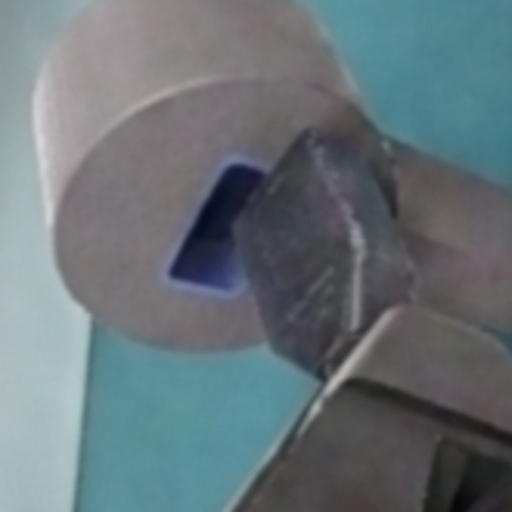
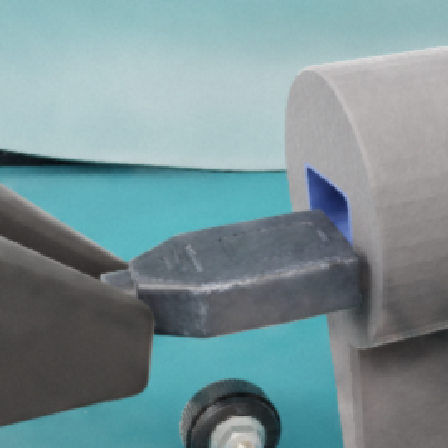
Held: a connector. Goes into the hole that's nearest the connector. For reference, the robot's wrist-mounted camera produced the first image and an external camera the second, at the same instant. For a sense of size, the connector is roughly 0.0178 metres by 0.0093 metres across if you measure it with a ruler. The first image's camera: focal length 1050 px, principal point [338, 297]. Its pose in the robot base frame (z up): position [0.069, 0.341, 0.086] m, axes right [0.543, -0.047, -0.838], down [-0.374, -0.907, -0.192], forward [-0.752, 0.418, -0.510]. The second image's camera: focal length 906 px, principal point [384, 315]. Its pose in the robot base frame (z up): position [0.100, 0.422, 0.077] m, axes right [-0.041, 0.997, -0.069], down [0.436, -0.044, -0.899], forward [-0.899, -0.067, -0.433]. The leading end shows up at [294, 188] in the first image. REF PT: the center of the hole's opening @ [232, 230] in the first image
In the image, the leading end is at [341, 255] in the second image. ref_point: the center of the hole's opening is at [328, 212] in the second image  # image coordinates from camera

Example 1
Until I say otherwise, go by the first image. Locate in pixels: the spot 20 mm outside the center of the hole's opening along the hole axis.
[268, 340]
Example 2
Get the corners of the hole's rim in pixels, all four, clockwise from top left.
[228, 160], [304, 183], [237, 294], [163, 277]
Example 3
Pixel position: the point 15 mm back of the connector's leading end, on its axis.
[325, 265]
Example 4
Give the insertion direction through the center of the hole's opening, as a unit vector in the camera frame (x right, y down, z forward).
[-0.27, -0.66, 0.70]
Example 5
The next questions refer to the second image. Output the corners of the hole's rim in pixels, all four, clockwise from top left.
[305, 164], [347, 197], [352, 264], [312, 225]
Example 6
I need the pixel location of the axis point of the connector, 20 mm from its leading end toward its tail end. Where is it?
[210, 281]
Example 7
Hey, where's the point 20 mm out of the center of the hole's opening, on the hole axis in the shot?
[203, 237]
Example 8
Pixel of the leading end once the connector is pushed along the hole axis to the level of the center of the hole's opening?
[351, 253]
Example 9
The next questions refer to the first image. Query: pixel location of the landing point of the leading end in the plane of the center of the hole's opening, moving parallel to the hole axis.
[291, 181]
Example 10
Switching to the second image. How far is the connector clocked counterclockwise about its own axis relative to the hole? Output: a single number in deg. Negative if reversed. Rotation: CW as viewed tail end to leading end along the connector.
-7
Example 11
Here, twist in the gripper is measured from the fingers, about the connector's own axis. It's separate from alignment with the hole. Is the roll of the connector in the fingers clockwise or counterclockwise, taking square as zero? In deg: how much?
11 degrees clockwise
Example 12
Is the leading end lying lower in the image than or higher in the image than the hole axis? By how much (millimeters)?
6.9 mm lower
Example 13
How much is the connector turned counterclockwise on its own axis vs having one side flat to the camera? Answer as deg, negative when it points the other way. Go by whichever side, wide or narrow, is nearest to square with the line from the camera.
-31
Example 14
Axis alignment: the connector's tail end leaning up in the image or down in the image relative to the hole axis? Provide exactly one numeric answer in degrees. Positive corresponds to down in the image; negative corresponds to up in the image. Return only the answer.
-1
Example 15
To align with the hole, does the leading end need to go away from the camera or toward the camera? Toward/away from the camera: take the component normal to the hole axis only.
away
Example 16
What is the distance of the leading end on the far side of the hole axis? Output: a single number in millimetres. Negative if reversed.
-7.2
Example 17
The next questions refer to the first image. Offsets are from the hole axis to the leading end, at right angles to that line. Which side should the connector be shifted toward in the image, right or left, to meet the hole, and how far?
Left, 9.1 mm
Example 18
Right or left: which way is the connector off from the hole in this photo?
It's off to the right.
